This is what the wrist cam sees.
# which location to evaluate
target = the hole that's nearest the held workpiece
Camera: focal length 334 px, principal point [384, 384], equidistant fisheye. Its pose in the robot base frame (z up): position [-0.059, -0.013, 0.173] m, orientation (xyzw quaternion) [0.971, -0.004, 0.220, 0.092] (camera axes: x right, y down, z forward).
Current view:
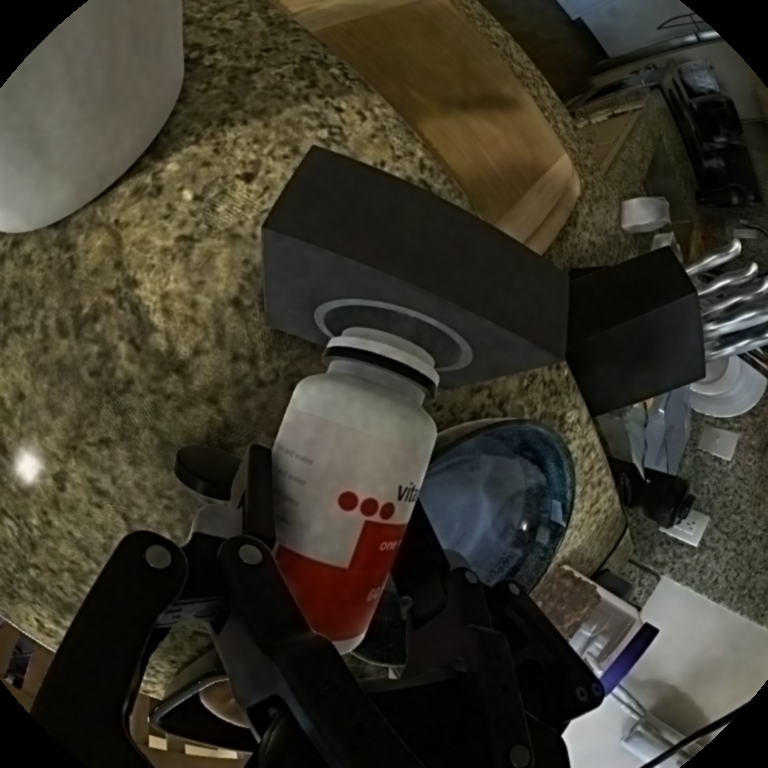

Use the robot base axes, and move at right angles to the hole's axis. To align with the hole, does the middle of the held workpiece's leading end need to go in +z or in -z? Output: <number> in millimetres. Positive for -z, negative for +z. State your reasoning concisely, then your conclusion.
Move right ≈ 0.4 mm, along [0.86, -0.24, 0.45]
Move away from the camera ≈ 3.9 mm, along [0.34, -0.38, -0.86]
z: 0.4 × 0.45 + 3.9 × -0.86 = -3.2 mm
=> 3.2

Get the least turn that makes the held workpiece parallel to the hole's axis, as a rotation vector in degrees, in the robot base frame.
[-2, 1, 2]

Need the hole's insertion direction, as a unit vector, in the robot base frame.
[0.38, 0.89, -0.24]

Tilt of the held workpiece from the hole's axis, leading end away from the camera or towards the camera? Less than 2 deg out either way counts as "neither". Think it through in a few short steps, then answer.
If it were straight, the held workpiece would be seen about 72° from end-on
It's seen about 73° from end-on
Its back end leans 73 - 72 = 1° away from the camera, so its leading end points towards the camera
=> neither

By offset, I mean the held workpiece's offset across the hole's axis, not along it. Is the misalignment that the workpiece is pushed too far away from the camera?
No

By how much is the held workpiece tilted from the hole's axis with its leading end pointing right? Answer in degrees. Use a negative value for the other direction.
3

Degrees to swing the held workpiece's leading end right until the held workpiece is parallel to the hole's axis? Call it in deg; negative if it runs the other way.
-3

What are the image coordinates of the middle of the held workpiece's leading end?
[387, 350]

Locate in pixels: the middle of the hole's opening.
[391, 341]

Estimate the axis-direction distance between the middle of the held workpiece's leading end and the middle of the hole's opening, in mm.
5.0 mm

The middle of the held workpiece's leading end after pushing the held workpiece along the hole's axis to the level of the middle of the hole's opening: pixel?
[391, 337]

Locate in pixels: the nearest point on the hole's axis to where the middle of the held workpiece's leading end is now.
[388, 353]

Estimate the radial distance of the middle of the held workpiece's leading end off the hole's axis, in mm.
3.9 mm
